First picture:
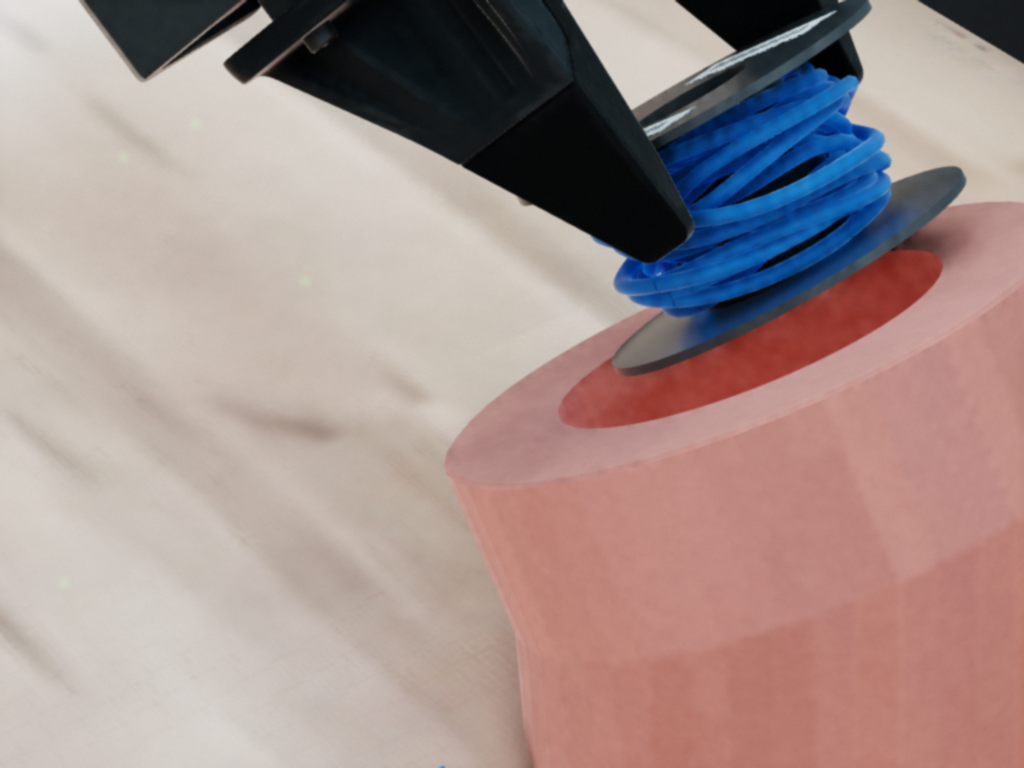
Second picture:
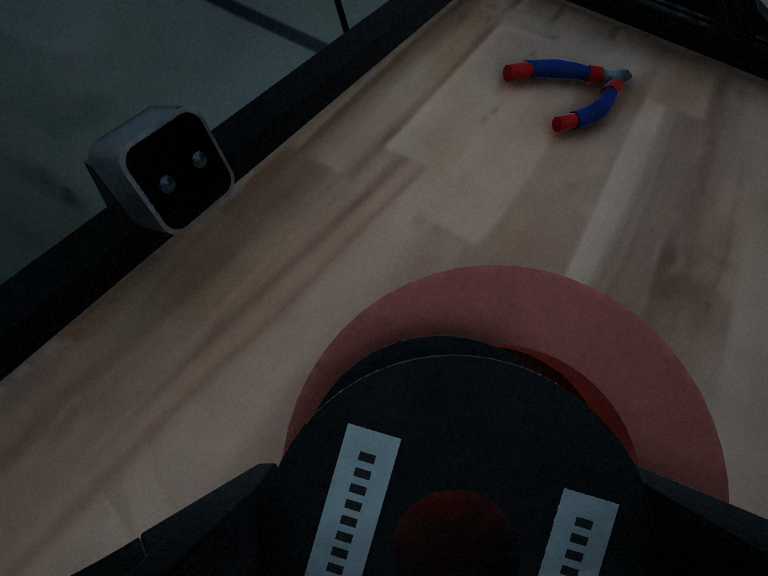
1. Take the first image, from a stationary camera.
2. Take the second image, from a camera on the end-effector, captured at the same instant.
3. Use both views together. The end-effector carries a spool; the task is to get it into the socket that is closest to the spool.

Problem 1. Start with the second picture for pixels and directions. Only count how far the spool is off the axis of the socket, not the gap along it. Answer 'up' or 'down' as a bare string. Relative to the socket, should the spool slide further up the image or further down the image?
down

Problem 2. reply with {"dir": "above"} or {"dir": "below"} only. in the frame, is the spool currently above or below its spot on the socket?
{"dir": "above"}

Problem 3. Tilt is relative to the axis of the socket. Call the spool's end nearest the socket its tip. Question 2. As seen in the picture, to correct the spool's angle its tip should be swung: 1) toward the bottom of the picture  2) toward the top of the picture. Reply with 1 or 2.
1

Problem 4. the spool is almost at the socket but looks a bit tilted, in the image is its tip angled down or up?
its tip is angled up.

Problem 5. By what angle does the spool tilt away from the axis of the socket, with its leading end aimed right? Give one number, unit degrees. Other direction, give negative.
-1

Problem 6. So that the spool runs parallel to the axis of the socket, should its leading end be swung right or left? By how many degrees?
Right, 1 degree
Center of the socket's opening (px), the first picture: [748, 337]
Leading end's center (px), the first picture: [789, 274]
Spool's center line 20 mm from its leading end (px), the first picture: [735, 177]
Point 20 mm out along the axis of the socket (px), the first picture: [706, 233]
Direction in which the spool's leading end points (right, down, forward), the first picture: [0.49, 0.86, 0.14]
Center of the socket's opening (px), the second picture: [499, 483]
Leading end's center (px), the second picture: [440, 474]
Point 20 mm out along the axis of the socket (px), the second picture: [516, 507]
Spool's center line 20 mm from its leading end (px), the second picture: [447, 511]
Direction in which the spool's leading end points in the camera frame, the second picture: [0.04, -0.01, 1.00]
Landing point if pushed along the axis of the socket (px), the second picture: [439, 470]
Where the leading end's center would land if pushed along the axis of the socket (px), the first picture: [800, 300]

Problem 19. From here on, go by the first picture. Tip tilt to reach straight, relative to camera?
4° away from the camera.
